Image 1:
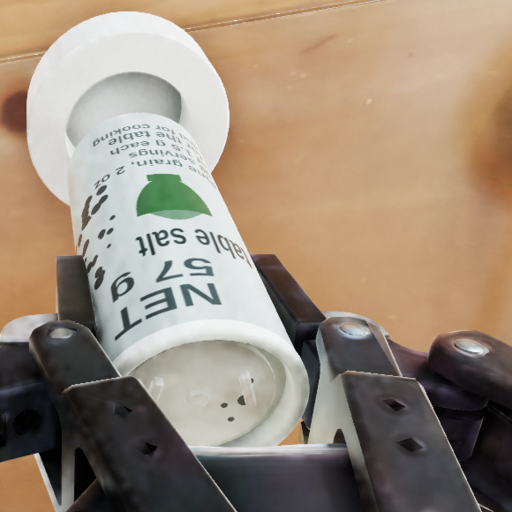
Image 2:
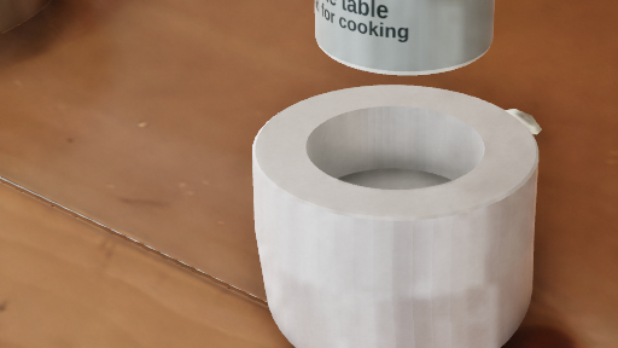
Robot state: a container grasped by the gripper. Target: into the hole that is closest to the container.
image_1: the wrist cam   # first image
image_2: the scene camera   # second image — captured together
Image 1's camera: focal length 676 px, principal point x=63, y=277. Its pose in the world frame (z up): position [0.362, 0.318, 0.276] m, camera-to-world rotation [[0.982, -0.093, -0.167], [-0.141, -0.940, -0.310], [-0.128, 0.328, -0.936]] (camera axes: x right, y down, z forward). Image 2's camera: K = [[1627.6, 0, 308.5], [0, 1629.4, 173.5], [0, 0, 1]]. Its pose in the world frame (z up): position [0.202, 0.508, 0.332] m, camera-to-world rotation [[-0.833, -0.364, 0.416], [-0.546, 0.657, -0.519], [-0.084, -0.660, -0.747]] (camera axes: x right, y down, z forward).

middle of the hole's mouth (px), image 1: x=128, y=133
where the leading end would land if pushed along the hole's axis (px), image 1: x=122, y=135
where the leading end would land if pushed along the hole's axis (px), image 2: x=402, y=147
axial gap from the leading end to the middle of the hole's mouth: 28.3 mm
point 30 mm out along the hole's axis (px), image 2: x=396, y=31
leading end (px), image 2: x=403, y=39

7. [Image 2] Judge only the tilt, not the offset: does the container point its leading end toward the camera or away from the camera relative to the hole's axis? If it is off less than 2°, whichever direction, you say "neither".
neither

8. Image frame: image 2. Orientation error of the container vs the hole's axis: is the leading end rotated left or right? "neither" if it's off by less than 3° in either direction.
neither
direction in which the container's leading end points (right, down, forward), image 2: [0.01, 0.88, 0.48]
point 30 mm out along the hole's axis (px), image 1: x=141, y=175
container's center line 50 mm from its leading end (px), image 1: x=160, y=271

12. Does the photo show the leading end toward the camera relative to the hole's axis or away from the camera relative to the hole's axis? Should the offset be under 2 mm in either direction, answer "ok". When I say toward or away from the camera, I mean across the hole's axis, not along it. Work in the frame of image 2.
ok
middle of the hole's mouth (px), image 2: x=394, y=145
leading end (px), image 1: x=133, y=174
